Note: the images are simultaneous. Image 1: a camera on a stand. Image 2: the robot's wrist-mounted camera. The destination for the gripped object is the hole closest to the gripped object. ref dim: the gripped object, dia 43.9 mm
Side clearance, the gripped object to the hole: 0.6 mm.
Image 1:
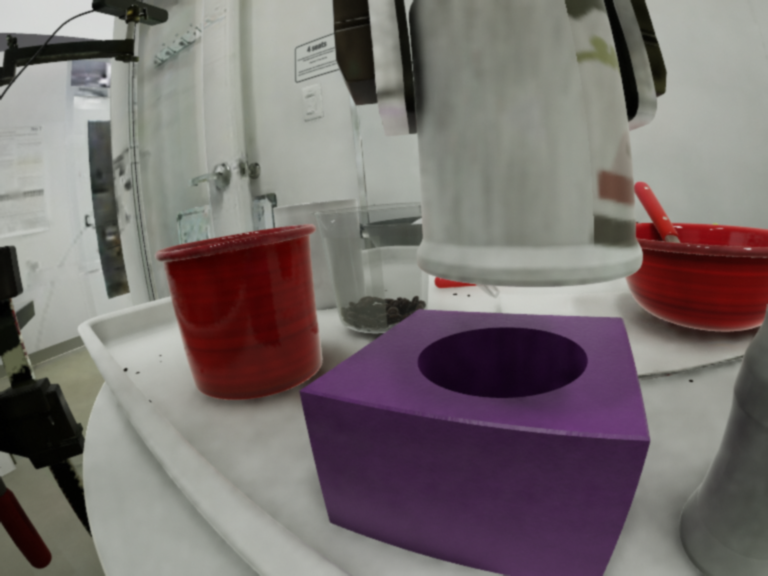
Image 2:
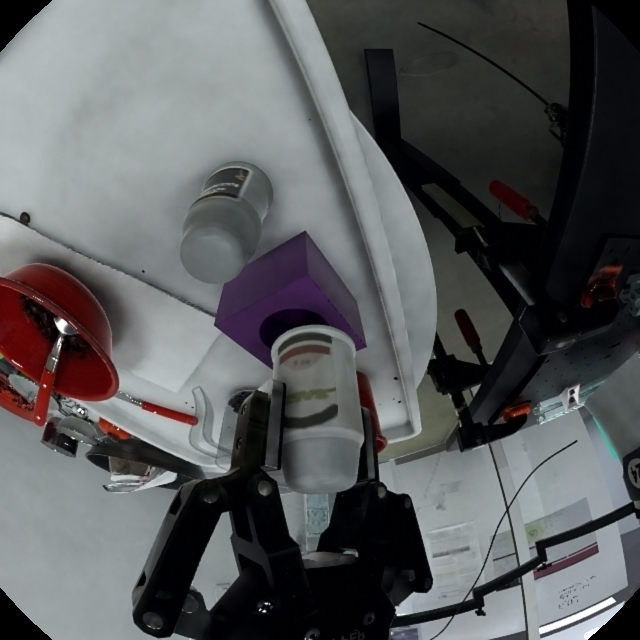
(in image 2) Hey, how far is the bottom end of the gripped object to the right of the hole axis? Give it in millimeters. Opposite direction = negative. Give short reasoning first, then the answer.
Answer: Leading end at (313, 352), hole at (294, 333)
Gap along the axis ≈ 27.9 mm
Pushed straight in, it lands at (310, 313)
Its miss has a component of 16.9 px to the right
Scale that way ≈ 1.64 px/mm
Offset = 16.9 / 1.64 = 10.3 mm
Answer: +10.3
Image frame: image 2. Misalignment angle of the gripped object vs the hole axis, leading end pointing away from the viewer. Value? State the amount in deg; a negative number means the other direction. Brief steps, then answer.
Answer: If it were straight, the gripped object would be seen about 54° from end-on
It's seen about 53° from end-on
Its rear end leans 54 - 53 = 1° toward the viewer, so its leading end points away from the viewer
Answer: +1
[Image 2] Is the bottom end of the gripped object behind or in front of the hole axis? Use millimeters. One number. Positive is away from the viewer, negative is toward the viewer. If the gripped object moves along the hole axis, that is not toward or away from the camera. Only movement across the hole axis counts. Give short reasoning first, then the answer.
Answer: Image 2: leading end at (313, 352), hole at (294, 333)
Image 1: leading end at (529, 262), hole at (502, 355)
Let g be the gap along the axis, d the offset away from image 2's camera, and s the offset to the right in image 2
s ≈ 10.3 mm
In image 2 it looks 9.7 mm out along the axis: 0.76 g + 0.65 d - 0.02 s = 9.7
In image 1 it looks 5.6 mm across the axis (right is positive): -0.72 d - 0.69 s = 5.6
Solving: g = 28.1 mm, d = -17.6 mm
Answer: -17.6
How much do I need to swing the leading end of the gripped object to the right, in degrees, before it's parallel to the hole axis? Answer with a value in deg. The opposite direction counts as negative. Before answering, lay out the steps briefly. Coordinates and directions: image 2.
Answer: Leading end at (313, 352)
50 mm back along its center line: (318, 443)
If it were straight, that would be at (320, 443)
The difference has a component of 1.3 px to the left
At about 2.32 px/mm, that's 1.3 / 2.32 = 0.6 mm
Its rear end leans asin(0.6 / 50) = 1° that way, so its leading end points to the right
Answer: -1
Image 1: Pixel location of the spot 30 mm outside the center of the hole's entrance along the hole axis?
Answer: (500, 240)
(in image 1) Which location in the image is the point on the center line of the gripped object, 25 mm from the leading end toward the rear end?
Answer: (523, 132)
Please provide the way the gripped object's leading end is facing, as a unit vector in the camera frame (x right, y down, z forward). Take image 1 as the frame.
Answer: [0.08, 0.97, 0.22]
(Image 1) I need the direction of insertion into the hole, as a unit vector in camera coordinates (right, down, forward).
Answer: [0.10, 0.97, 0.21]
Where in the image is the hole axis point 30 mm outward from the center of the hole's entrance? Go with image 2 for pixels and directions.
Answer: (295, 374)
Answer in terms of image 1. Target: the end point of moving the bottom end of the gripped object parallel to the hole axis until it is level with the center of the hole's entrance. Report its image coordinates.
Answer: (527, 391)
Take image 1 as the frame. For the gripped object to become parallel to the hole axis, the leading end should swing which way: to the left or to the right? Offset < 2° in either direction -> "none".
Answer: none
